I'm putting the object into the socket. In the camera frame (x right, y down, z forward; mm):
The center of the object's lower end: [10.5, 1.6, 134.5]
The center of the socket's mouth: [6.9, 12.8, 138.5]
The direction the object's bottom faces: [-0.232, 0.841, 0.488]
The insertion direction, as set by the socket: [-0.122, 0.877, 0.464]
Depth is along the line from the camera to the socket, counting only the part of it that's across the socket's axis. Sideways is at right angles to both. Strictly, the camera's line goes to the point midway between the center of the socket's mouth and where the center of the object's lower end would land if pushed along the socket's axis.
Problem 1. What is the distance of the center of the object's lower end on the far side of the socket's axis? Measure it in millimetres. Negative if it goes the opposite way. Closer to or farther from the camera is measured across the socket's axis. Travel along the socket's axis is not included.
2.0
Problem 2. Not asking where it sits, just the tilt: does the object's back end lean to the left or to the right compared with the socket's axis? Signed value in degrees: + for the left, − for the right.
-7
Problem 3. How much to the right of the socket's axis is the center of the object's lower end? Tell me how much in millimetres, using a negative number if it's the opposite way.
1.8
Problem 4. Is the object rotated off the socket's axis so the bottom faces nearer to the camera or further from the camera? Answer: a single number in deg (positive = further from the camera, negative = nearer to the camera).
1
